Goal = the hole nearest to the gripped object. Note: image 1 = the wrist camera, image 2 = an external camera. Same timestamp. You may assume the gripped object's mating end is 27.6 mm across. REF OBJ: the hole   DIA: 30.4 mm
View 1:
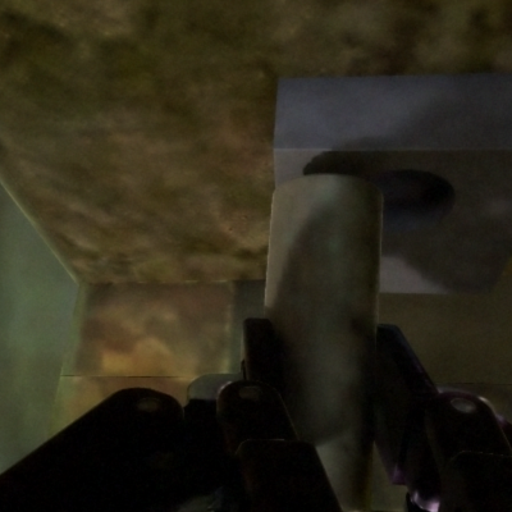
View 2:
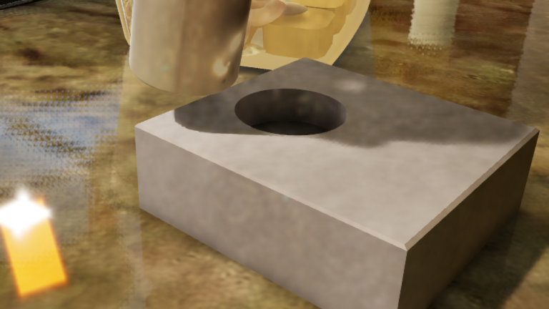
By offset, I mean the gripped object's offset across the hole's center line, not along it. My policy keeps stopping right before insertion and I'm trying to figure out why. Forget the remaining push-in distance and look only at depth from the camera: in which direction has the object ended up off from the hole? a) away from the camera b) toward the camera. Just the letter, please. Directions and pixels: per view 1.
b
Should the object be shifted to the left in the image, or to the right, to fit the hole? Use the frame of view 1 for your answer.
It should be shifted to the right.
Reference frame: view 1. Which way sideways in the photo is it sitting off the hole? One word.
left
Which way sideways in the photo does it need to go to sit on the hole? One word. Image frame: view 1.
right
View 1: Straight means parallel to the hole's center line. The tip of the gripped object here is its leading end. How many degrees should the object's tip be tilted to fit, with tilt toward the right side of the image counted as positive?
-2°
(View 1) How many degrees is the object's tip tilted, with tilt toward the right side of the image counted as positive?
2°
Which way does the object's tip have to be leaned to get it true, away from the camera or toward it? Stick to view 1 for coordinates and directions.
Away
